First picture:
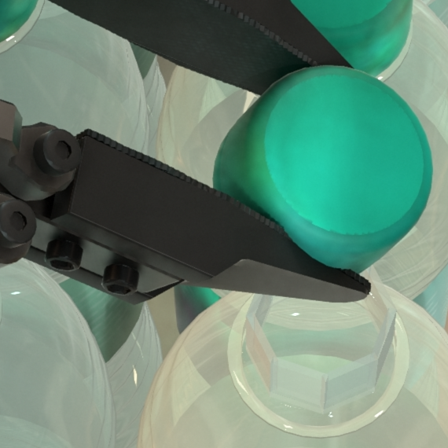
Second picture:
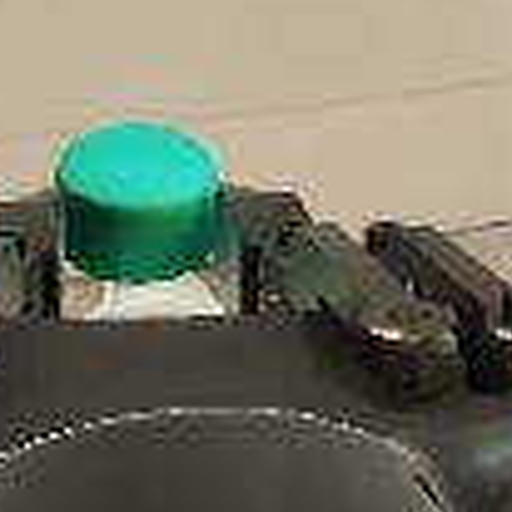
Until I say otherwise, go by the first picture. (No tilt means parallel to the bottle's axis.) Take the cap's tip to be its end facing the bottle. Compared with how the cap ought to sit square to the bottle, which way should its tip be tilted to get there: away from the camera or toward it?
Toward it
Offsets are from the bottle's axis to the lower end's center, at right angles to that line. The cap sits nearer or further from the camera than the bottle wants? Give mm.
Further, 3.5 mm.
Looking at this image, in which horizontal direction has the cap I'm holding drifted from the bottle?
To the left.
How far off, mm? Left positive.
3.8 mm
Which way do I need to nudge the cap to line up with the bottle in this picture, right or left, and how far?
Right, 3.8 mm
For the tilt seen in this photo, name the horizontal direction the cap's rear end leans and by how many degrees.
Right, 19°
